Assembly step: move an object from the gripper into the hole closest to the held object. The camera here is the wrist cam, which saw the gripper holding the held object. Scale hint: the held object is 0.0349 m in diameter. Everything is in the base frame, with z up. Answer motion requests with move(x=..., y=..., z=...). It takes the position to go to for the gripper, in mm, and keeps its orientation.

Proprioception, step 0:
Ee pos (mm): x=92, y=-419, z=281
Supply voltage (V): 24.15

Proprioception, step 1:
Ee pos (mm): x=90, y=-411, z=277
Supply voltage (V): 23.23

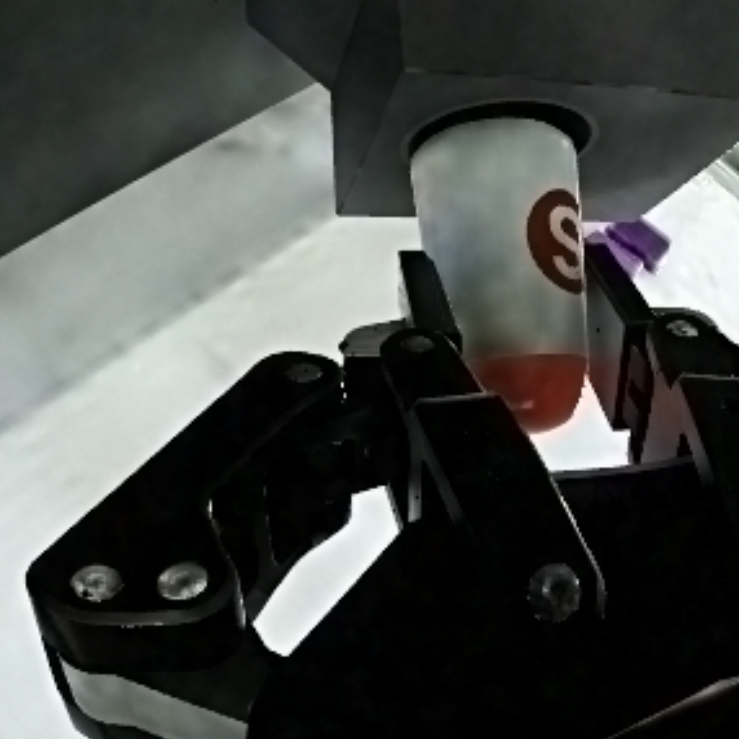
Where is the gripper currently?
x=90, y=-411, z=277
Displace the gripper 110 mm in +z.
move(x=90, y=-411, z=387)
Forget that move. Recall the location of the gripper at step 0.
x=92, y=-419, z=281
